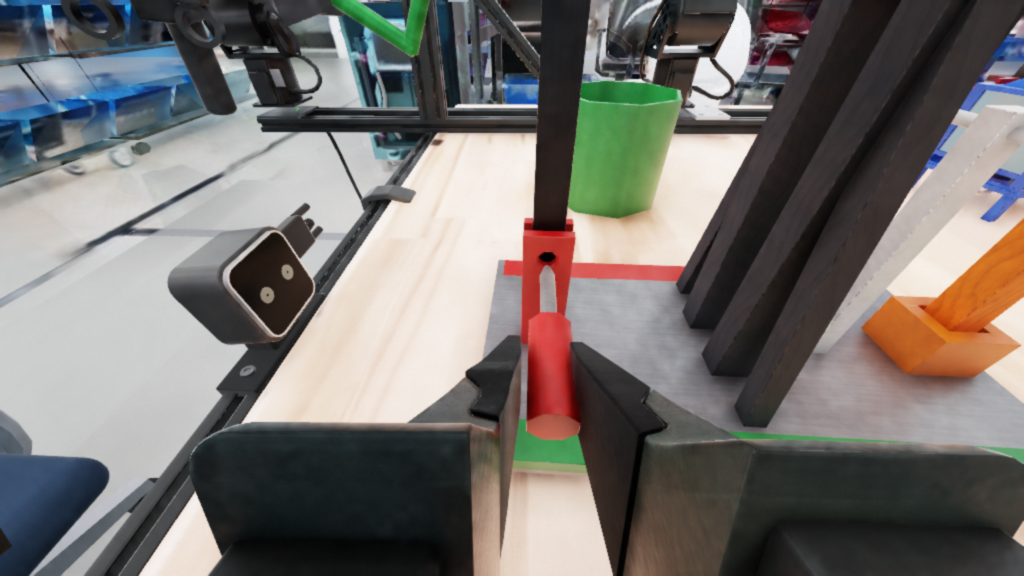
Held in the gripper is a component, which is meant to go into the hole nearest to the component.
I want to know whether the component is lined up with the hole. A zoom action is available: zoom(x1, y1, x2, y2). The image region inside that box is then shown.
zoom(480, 210, 590, 320)
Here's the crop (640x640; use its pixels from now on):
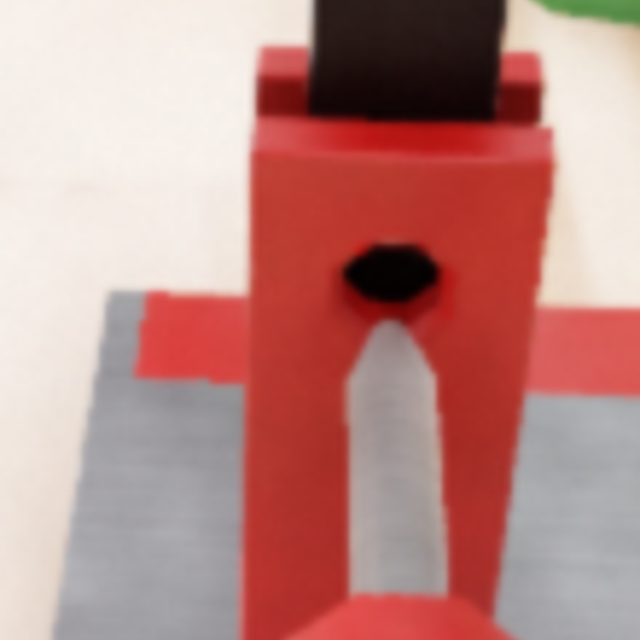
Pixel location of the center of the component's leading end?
(389, 332)
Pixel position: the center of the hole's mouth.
(392, 292)
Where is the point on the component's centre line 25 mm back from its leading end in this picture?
(398, 579)
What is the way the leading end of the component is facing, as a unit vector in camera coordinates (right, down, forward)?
[0.05, -0.66, 0.75]
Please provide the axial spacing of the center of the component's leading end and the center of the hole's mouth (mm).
8.5 mm
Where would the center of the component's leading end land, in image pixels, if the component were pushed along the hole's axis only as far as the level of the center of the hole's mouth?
(387, 264)
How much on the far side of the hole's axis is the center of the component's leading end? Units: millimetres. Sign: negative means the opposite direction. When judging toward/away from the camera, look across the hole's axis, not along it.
-2.6
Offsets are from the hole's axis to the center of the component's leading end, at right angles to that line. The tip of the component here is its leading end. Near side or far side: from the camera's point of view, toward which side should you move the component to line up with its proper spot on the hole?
Far side
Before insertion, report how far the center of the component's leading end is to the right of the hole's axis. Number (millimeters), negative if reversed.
-0.3
